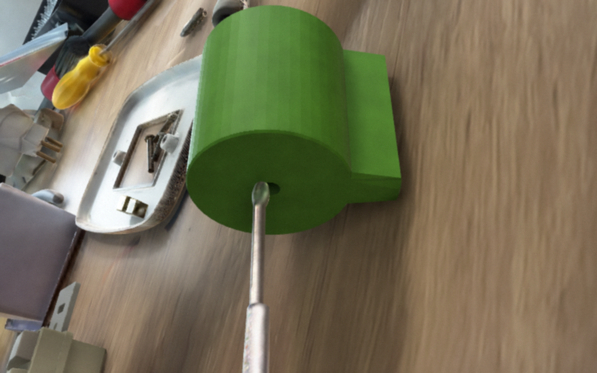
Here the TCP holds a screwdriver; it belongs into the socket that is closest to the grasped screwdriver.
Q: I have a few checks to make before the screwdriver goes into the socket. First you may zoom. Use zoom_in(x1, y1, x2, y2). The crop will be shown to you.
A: zoom_in(200, 140, 350, 290)
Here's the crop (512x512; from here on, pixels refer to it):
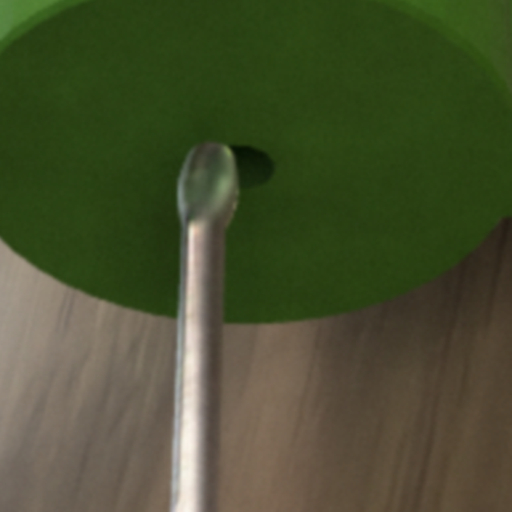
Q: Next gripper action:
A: Swing the screwdriver's tail end 2.8° further from the camera, pivoting on its leading end. Move the screwdriver 2 mm to the right and 2 mm further from the camera. Then slide it straight in.
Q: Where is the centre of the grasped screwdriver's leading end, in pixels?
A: (210, 155)
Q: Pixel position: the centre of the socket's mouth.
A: (239, 167)
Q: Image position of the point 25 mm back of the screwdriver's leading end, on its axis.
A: (197, 457)
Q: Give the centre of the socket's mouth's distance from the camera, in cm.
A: 15.6 cm
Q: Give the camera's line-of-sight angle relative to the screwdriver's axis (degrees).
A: 49.0°
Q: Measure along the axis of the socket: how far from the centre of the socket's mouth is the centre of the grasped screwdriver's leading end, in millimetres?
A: 1 mm
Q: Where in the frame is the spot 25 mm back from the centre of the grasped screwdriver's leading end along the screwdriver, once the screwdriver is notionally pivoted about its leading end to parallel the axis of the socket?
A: (197, 467)
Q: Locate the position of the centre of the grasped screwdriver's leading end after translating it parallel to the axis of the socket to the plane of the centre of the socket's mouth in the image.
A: (210, 144)
